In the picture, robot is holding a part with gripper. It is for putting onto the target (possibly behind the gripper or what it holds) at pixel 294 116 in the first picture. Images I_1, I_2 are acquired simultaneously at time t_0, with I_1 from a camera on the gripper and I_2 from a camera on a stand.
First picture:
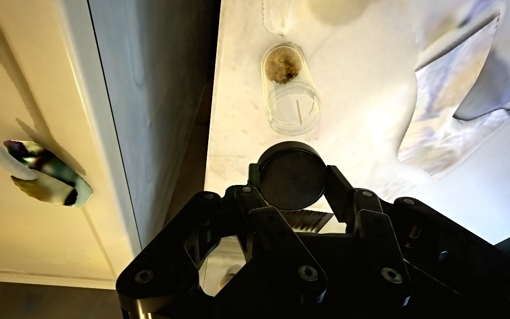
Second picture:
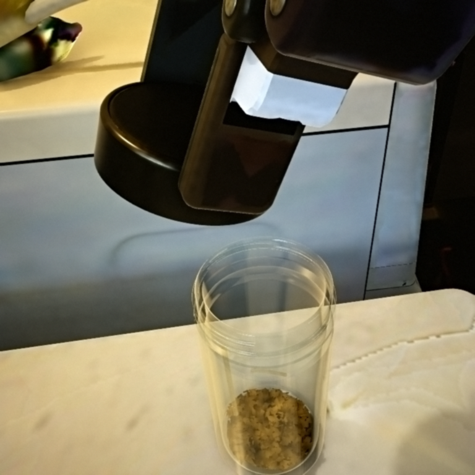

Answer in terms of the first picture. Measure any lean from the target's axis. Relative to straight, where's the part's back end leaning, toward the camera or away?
It's leaning toward the camera.
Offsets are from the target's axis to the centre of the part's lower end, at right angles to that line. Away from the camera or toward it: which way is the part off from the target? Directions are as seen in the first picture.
away
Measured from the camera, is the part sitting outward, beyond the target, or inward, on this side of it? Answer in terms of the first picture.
Outward
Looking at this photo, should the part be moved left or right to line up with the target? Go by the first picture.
It should be moved right.
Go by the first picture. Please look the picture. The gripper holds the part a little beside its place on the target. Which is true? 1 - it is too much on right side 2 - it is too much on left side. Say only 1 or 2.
2
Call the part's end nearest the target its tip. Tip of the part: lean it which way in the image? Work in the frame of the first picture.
Right
